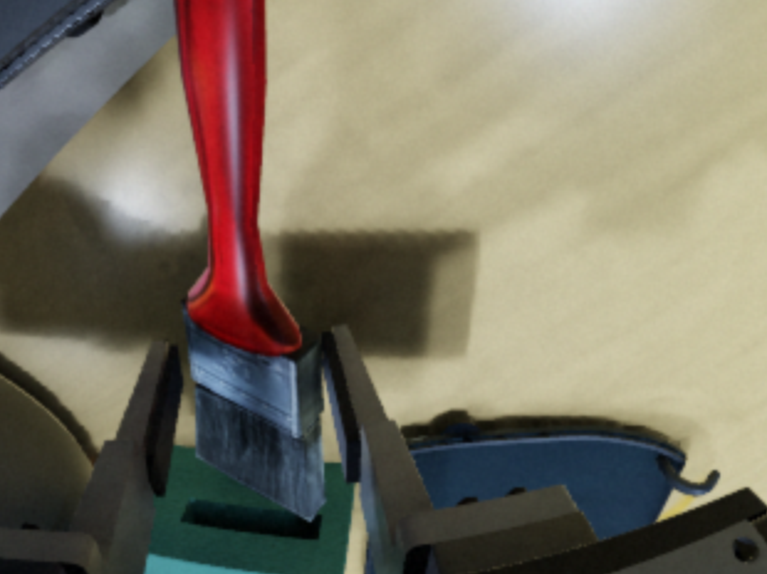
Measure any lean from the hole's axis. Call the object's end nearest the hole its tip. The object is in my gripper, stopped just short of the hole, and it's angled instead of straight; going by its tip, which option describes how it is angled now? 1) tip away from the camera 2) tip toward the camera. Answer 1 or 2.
1
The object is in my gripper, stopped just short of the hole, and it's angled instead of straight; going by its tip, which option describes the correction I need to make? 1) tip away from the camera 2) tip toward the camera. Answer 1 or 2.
2
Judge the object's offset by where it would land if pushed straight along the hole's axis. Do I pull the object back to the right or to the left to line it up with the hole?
left
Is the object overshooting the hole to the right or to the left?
right
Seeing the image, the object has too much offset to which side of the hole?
The right
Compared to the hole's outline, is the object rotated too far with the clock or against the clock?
with
